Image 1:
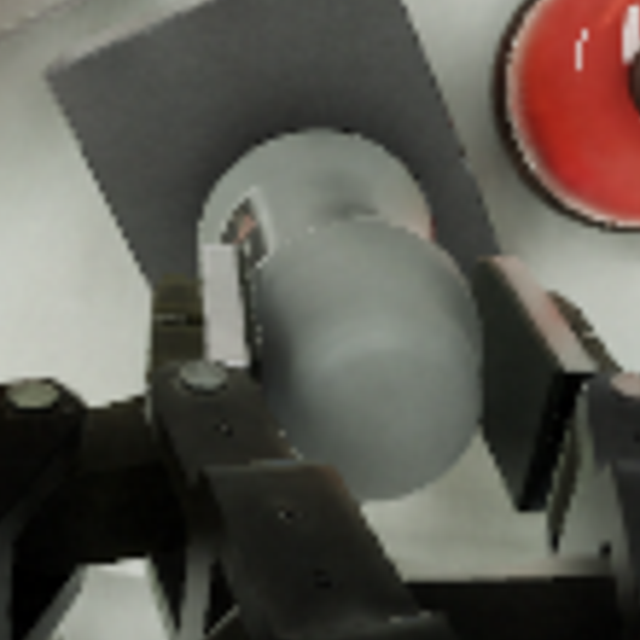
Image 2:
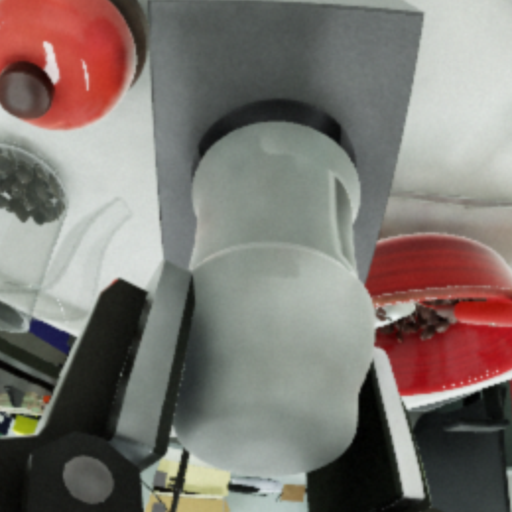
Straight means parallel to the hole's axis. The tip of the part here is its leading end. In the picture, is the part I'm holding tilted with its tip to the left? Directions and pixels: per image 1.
Yes

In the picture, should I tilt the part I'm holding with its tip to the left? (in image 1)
No

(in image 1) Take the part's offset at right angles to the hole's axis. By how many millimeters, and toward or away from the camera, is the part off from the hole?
2 mm toward the camera.
